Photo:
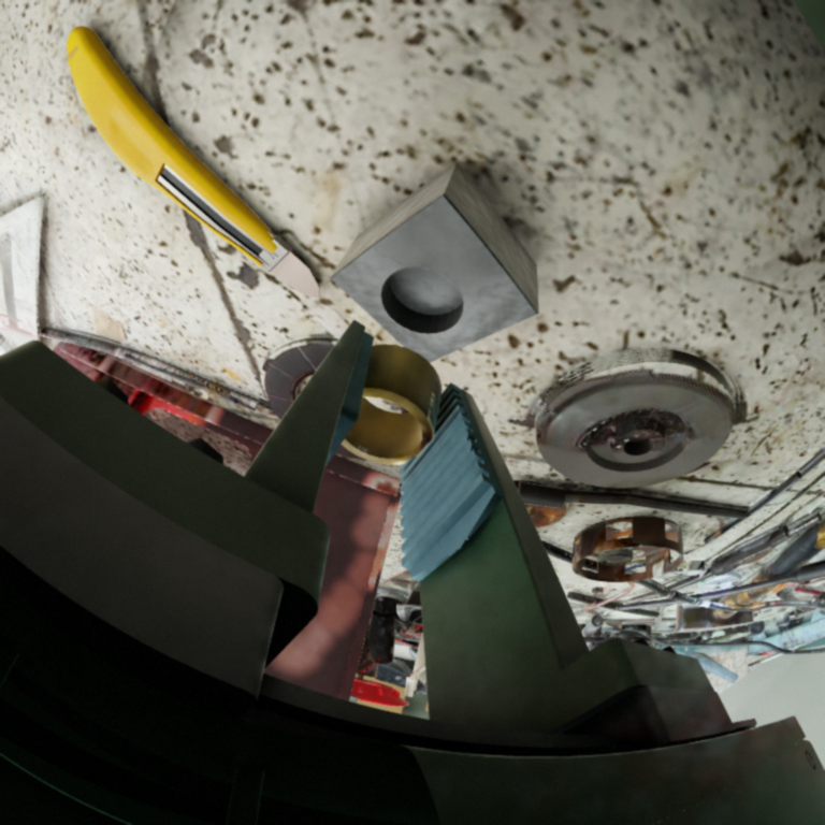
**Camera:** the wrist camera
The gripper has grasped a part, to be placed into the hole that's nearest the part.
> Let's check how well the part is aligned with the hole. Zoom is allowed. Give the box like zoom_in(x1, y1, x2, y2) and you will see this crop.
zoom_in(240, 240, 520, 520)
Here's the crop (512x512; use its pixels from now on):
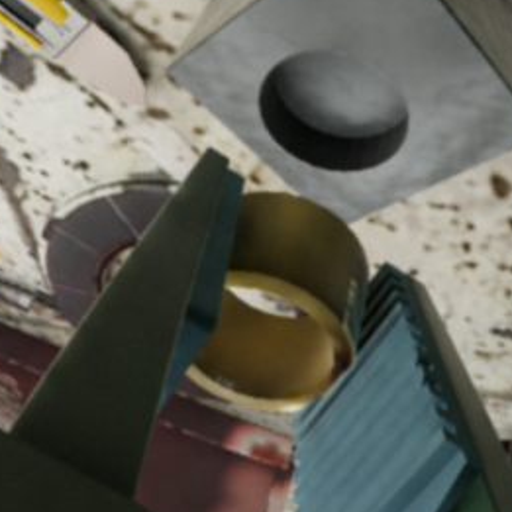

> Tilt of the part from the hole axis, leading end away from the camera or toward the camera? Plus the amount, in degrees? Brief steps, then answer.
Leading end at (281, 265)
10 mm back along its center line: (266, 311)
If it were straight, that would be at (264, 318)
The difference has a component of 6.9 px toward the camera
At about 4.21 px/mm, that's 6.9 / 4.21 = 1.6 mm
Its back end leans asin(1.6 / 10) = 9° that way, so its leading end points away from the camera
Answer: 9° away

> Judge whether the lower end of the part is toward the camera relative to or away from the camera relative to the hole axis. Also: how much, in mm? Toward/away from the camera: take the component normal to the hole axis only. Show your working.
Leading end at (281, 265), hole at (333, 114)
Gap along the axis ≈ 36.6 mm
Pushed straight in, it lands at (329, 114)
Its miss has a component of 1.5 px away from the camera
Scale that way ≈ 4.33 px/mm
Offset = 1.5 / 4.33 = 0.3 mm
Answer: 0.3 mm away

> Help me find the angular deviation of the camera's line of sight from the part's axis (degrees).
41

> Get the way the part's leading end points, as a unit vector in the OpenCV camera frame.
[0.17, -0.68, 0.71]

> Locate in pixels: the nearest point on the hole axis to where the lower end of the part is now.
(285, 264)
